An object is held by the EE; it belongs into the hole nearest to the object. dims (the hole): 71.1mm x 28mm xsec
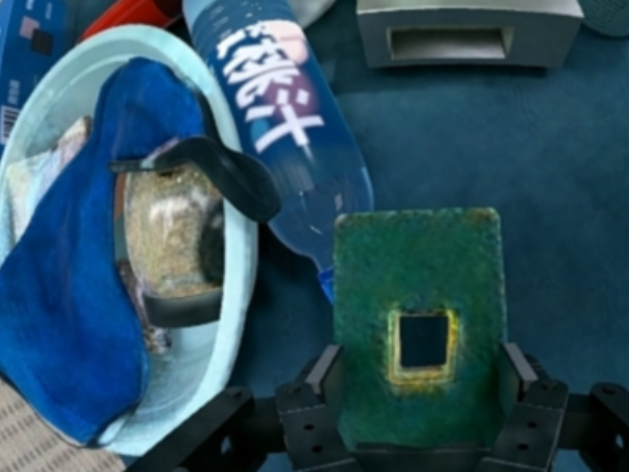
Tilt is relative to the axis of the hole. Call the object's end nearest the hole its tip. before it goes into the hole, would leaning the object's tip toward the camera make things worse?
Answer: yes

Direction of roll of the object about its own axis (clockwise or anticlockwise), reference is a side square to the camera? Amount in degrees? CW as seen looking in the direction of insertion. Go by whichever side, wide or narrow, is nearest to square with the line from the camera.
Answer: 1° anticlockwise

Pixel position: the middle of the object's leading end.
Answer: (417, 215)

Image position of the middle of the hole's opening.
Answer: (450, 41)

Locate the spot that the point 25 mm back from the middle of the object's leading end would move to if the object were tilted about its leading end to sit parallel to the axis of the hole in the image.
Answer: (419, 271)

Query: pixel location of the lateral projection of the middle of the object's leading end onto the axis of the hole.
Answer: (468, 214)
